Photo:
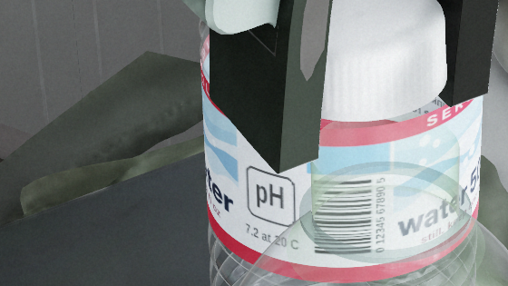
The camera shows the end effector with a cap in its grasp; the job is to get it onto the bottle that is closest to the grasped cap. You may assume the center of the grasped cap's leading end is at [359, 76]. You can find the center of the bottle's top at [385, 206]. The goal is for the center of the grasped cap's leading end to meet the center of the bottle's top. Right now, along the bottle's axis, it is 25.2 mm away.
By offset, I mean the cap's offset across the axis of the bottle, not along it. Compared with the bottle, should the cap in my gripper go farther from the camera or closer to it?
It should go farther from the camera.

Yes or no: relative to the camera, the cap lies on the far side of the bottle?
No

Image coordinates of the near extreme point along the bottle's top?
[386, 257]

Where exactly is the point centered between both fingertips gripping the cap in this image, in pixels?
[344, 96]

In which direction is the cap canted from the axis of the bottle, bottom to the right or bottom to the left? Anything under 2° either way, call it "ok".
ok

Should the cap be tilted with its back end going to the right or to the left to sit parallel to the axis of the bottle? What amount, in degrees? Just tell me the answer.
Right, 1.0°

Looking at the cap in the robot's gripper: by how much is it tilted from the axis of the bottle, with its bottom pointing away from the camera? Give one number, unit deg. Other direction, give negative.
-1.5

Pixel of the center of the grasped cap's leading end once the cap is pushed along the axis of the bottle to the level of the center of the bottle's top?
[361, 210]

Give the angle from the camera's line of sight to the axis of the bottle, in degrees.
55.4°

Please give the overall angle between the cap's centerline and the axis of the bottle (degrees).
1.8°
